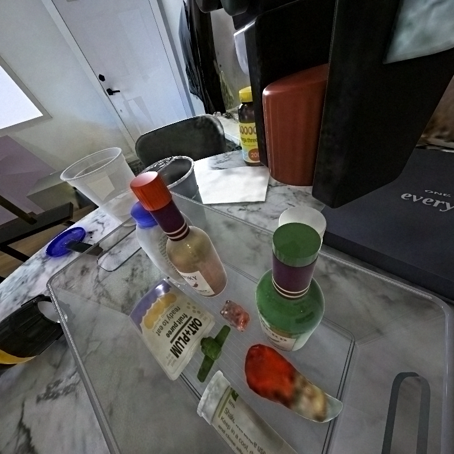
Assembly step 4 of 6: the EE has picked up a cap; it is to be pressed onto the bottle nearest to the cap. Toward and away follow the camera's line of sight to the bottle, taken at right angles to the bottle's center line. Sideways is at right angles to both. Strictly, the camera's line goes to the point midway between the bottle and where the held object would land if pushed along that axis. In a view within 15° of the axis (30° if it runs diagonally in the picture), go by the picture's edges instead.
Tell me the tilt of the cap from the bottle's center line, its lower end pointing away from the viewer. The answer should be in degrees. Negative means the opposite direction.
-2

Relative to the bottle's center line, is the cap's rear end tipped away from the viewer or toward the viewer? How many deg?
2° away

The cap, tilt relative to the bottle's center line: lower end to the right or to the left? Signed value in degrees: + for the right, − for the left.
3

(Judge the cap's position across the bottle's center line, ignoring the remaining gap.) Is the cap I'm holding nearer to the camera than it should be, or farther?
It's farther than it should be.
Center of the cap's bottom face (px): (308, 164)
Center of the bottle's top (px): (295, 238)
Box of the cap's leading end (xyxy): [268, 147, 354, 187]
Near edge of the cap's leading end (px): (304, 187)
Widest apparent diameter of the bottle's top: 49 px
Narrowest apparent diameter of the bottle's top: 36 px
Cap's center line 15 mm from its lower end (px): (312, 108)
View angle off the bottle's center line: 38°
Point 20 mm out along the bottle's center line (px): (300, 206)

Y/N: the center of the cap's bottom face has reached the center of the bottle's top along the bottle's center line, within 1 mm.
No
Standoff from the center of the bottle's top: 36 mm
